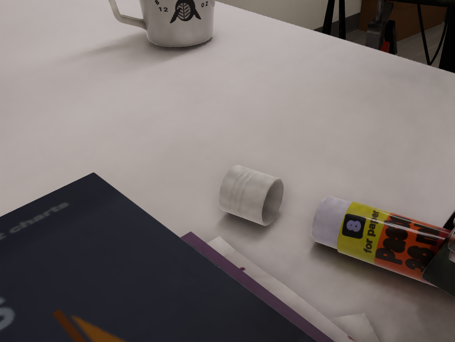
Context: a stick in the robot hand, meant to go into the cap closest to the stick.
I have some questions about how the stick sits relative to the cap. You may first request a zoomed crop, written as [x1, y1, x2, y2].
[215, 90, 455, 330]
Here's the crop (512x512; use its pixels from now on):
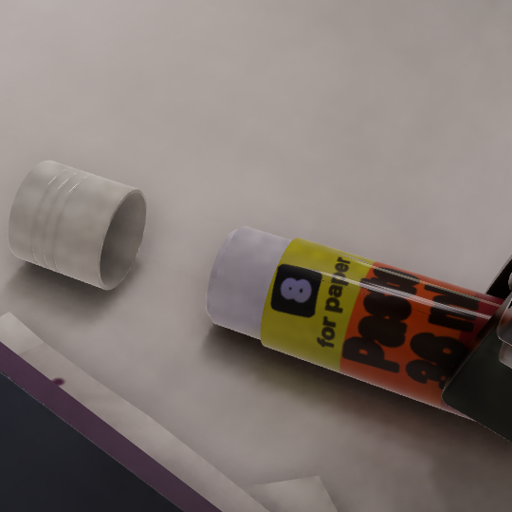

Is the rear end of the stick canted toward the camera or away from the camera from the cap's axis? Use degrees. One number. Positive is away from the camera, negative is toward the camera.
0

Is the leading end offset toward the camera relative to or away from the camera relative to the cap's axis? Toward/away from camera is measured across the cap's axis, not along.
Away

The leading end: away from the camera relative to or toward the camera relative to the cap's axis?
Away

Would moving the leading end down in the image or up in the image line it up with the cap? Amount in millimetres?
0 mm

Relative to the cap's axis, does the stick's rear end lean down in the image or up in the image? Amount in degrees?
1 deg up

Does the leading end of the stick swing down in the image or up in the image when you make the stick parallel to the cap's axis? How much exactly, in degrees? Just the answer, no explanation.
1 deg up
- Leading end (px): [223, 272]
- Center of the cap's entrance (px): [123, 239]
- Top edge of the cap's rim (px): [139, 192]
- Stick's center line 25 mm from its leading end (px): [315, 302]
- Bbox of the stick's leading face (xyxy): [204, 228, 241, 316]
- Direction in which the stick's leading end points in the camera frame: [-0.85, -0.26, 0.45]
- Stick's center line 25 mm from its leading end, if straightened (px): [315, 304]
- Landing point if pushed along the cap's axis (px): [127, 239]
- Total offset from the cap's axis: 3 mm
